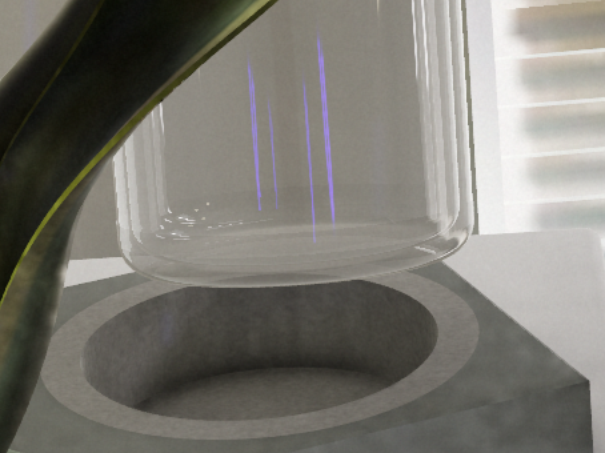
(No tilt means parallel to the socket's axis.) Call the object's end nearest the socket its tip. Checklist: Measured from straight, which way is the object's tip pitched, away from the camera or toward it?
The tip is pitched 14° toward the camera.

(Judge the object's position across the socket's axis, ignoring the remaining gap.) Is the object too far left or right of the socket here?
right

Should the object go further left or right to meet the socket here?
left
